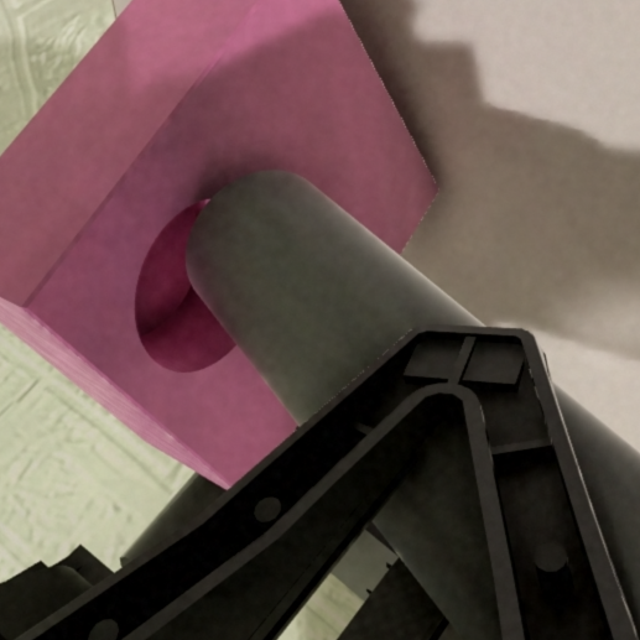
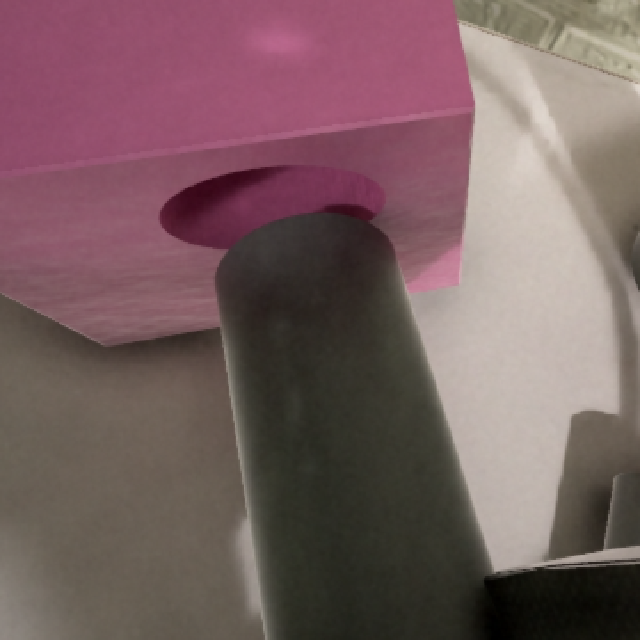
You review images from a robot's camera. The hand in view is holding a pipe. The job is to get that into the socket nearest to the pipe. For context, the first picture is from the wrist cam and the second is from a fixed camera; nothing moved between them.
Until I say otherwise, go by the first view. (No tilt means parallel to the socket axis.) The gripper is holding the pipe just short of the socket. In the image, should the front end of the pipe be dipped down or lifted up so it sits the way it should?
down

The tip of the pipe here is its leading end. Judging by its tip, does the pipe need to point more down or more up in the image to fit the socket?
down

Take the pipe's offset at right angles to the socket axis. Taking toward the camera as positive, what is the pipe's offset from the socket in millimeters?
-2 mm

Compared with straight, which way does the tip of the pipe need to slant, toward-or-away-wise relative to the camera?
Toward the camera

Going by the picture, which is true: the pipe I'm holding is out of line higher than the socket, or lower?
higher

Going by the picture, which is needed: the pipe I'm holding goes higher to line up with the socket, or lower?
lower
